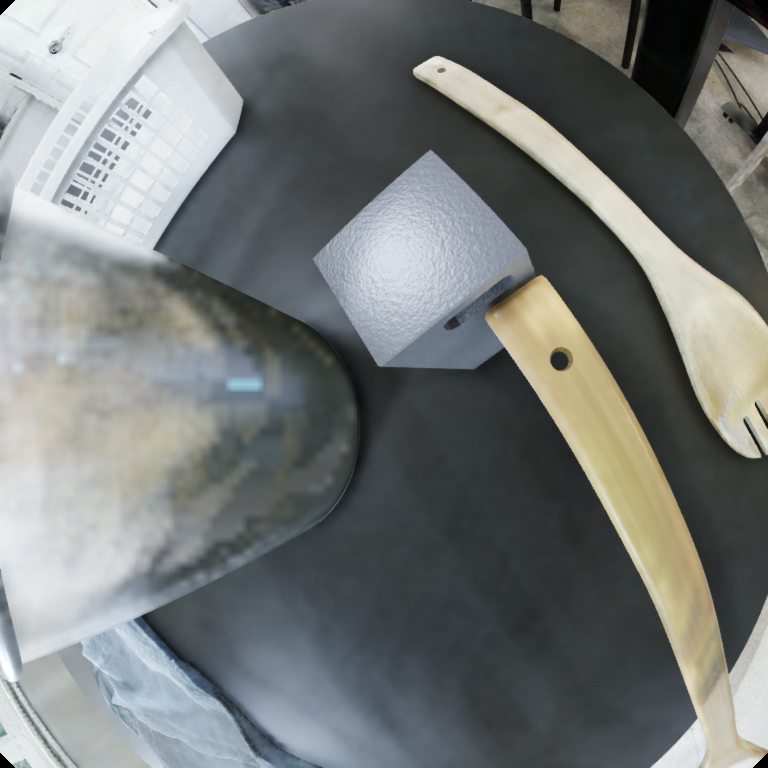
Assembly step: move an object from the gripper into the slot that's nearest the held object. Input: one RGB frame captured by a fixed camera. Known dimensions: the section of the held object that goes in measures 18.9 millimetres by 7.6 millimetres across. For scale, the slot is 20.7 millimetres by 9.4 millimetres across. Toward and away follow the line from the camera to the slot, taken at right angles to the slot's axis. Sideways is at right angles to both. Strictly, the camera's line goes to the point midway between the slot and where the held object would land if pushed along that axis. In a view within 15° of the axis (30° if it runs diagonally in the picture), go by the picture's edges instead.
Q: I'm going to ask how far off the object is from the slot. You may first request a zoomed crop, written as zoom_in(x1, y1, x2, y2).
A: zoom_in(390, 190, 720, 520)
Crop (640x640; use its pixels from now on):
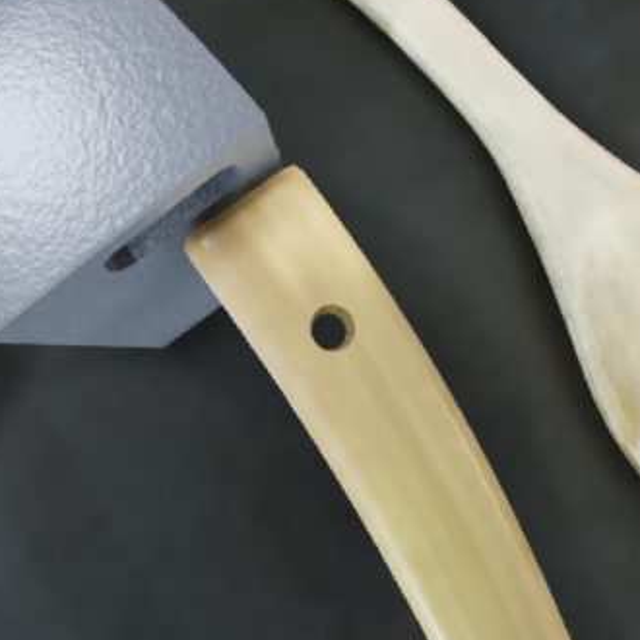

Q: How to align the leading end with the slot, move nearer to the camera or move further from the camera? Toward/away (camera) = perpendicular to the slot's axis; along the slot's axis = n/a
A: Nearer

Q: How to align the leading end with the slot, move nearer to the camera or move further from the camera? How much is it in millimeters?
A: 7 mm nearer

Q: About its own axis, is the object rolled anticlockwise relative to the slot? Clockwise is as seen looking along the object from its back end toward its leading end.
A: No

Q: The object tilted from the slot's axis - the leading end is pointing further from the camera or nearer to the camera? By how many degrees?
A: 0.4° nearer

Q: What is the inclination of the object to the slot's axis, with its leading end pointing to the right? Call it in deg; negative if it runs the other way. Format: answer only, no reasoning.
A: +0.2

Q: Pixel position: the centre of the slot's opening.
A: (174, 220)

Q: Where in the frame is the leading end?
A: (237, 202)

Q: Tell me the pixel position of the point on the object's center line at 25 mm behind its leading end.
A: (350, 364)

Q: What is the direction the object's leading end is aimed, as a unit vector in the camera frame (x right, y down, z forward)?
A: [-0.50, -0.83, 0.23]

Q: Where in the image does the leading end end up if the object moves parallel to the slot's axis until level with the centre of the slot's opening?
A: (232, 196)
